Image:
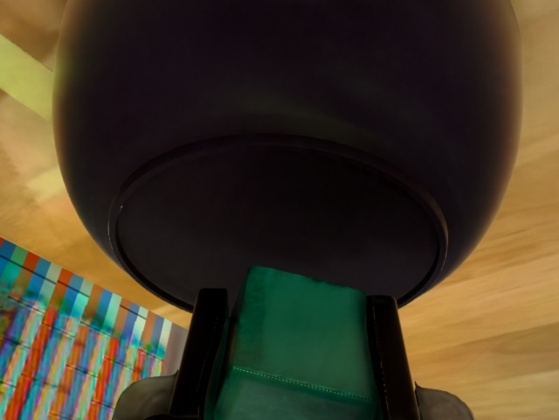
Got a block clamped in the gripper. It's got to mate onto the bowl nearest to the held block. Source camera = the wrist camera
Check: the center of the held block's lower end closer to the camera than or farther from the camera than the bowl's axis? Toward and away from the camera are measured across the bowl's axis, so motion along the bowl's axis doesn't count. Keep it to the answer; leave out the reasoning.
Closer
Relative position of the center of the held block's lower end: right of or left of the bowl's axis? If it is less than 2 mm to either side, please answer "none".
Right
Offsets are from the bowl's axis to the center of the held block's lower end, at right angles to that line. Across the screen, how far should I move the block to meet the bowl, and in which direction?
7 mm to the left
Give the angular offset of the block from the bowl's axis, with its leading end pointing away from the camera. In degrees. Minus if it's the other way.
18
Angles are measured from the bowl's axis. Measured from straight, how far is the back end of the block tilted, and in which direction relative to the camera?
18°, toward the camera
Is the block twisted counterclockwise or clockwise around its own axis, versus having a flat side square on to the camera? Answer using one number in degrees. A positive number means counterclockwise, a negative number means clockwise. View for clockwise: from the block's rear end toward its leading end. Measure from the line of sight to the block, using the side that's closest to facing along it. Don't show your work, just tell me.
-16
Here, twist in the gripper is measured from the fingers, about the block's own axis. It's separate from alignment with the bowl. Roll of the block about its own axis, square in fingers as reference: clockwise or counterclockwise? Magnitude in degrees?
16 deg clockwise
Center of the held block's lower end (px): (295, 307)
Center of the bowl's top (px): (276, 255)
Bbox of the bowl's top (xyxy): [117, 144, 438, 324]
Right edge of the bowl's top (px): (434, 265)
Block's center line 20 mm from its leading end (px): (293, 367)
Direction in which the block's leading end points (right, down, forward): [0.06, -0.57, 0.82]
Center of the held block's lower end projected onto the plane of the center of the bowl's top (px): (299, 235)
